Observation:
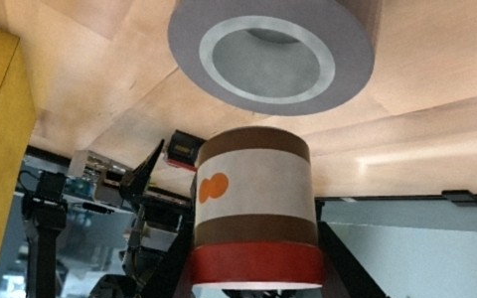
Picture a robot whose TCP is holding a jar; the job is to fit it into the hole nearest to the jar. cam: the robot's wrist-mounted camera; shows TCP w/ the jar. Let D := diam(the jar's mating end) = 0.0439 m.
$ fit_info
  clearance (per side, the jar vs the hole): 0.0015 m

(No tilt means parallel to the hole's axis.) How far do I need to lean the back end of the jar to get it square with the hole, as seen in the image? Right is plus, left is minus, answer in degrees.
-12.8°
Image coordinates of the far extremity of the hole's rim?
[258, 95]
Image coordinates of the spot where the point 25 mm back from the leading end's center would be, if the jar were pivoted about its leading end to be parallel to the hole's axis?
[239, 212]
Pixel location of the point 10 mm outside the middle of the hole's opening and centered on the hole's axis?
[259, 89]
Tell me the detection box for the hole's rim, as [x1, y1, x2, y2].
[212, 28, 320, 97]
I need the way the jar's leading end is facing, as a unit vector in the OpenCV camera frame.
[0.01, -0.94, 0.33]
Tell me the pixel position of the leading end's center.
[252, 153]
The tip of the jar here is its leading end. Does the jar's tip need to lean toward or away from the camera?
It needs to lean toward the camera.
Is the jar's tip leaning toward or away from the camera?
It's leaning away from the camera.
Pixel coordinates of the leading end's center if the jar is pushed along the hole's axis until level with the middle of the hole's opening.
[272, 66]
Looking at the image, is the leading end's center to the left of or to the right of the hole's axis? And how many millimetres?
3.3 mm right
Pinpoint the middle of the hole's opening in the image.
[264, 68]
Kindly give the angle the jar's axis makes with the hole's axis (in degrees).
15.9
